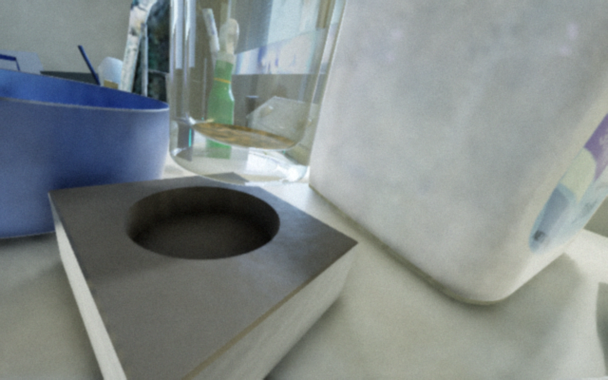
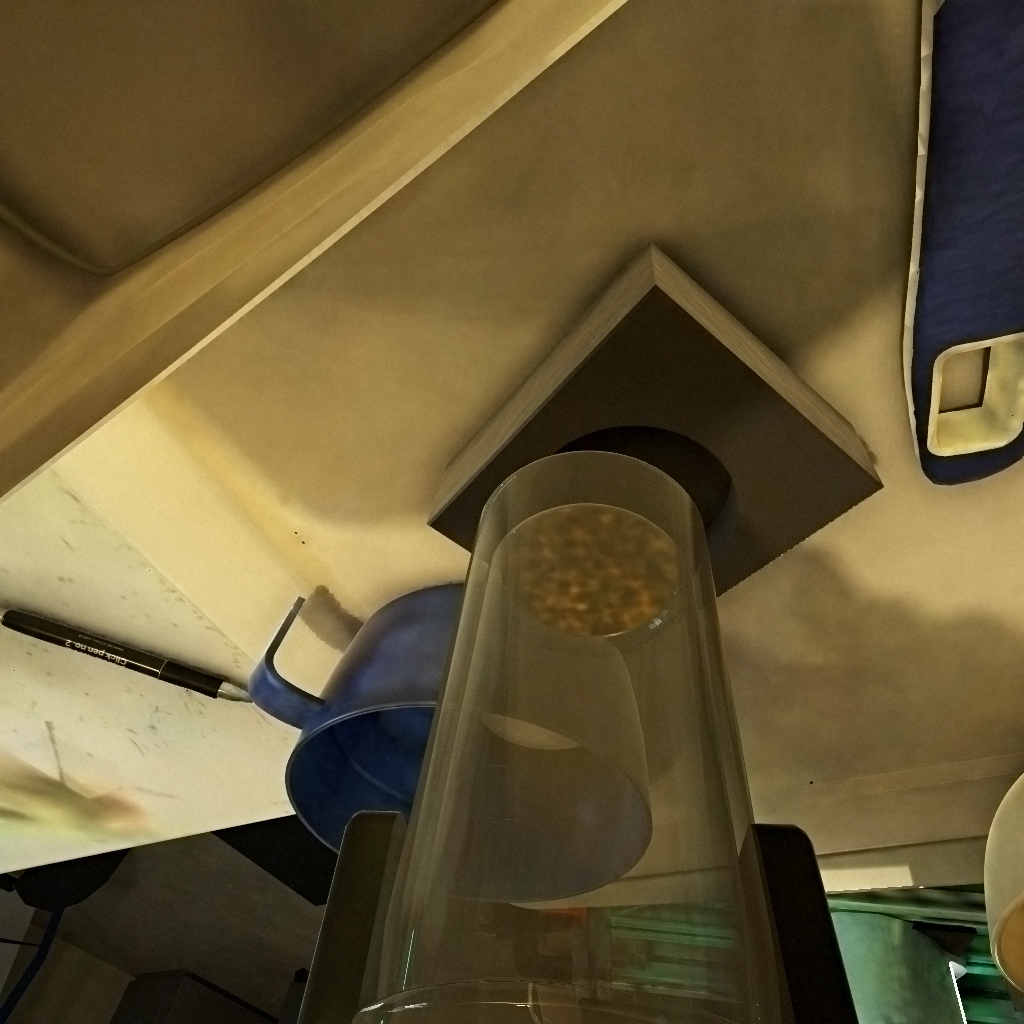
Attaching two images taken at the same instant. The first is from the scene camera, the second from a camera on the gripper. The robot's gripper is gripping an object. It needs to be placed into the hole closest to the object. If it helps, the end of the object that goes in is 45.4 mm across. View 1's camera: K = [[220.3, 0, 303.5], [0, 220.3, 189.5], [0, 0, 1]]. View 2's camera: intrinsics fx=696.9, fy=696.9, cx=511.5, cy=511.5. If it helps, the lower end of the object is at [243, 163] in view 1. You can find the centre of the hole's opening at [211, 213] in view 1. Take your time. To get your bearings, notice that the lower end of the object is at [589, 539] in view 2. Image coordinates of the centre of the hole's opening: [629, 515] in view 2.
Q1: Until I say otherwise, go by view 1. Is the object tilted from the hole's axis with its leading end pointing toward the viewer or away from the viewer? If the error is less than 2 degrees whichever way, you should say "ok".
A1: ok

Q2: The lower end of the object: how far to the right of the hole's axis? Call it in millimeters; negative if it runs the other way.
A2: +9

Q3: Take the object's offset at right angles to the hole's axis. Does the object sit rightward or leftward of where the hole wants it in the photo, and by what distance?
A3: Rightward, 9 mm

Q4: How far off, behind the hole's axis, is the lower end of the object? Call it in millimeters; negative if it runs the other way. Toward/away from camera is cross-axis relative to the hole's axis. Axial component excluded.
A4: +7

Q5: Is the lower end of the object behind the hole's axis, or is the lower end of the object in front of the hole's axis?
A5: Behind
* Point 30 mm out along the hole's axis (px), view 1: [219, 124]
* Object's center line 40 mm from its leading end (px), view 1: [260, 33]
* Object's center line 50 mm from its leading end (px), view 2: [581, 758]
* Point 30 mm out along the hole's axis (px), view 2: [632, 611]
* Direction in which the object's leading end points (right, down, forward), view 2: [0.11, -0.61, 0.78]
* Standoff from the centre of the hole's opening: 17 mm
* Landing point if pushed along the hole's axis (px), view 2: [591, 490]
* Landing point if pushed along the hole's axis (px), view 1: [238, 206]

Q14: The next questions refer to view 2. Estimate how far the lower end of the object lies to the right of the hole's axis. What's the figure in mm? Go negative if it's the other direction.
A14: -9
